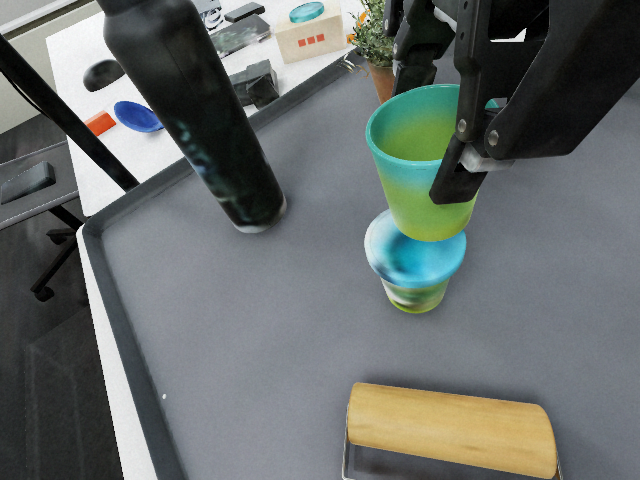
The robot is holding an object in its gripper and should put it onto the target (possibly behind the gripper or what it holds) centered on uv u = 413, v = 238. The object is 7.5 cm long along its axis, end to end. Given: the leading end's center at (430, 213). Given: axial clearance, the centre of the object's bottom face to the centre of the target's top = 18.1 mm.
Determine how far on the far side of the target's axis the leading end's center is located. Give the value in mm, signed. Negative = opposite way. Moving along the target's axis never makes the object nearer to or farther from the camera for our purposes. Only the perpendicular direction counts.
9
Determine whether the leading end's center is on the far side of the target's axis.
yes
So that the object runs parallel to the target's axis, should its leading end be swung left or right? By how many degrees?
2° left
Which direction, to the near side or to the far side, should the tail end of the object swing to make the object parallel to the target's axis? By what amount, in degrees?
1° to the far side
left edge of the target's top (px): (364, 237)
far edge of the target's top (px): (414, 201)
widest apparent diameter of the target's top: 102 px
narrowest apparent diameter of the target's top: 79 px
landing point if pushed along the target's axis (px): (429, 229)
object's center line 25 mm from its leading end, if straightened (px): (431, 187)
